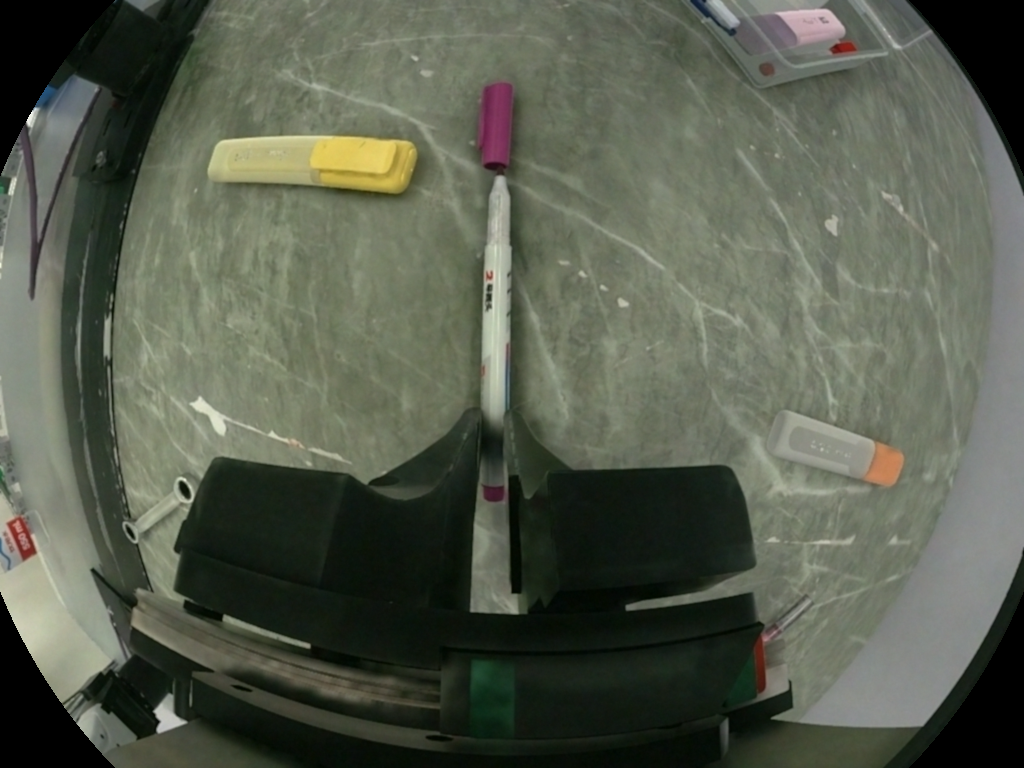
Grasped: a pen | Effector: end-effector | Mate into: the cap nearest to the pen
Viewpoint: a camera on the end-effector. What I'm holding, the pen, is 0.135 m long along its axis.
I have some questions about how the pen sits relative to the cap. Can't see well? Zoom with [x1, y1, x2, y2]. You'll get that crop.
[440, 110, 550, 220]
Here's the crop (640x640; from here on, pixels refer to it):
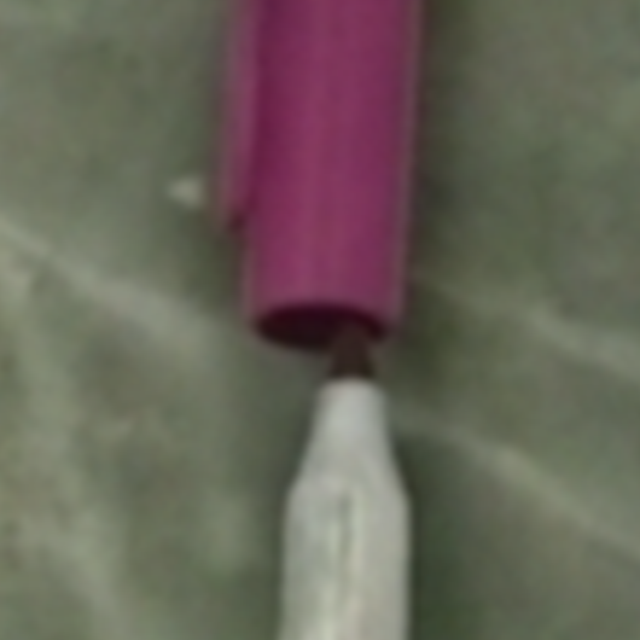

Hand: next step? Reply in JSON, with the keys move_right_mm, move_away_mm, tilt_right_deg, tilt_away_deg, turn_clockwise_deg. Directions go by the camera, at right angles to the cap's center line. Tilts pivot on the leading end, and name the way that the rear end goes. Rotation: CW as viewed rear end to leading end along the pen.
{"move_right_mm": -2.2, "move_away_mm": 4.5, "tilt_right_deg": -1, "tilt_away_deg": 4, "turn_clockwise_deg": 0}
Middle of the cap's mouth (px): [320, 328]
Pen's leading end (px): [353, 323]
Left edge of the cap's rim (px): [254, 326]
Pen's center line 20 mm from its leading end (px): [344, 584]
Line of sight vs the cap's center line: 68 degrees
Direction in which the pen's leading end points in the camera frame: [0.02, -0.99, -0.12]
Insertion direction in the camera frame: [0.04, -0.98, -0.18]
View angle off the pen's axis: 64 degrees
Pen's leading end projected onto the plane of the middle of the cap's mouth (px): [353, 306]
